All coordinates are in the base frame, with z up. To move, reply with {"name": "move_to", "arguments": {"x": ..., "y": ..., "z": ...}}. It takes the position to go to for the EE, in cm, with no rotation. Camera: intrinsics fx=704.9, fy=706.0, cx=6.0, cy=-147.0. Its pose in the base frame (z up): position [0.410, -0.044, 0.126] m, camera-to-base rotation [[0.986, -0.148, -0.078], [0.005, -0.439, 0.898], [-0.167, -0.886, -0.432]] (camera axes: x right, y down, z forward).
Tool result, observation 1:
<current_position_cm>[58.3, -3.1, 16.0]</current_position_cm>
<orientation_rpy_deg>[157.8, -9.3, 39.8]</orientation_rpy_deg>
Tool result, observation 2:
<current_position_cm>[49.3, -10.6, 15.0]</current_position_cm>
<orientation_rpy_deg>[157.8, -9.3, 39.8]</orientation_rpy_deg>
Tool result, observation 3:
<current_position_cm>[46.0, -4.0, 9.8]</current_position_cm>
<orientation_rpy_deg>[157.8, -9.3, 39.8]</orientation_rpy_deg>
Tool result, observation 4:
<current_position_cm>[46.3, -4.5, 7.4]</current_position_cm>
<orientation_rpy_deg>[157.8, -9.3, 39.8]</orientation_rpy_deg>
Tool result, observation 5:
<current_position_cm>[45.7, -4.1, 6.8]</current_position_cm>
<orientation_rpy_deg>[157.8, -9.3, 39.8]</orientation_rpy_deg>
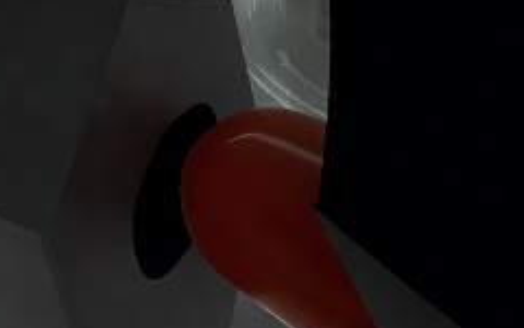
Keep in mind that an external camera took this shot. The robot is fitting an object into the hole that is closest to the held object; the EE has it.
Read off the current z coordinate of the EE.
6.8 cm
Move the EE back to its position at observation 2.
{"name": "move_to", "arguments": {"x": 49.3, "y": -10.6, "z": 15.0}}
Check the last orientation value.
[157.8, -9.3, 39.8]
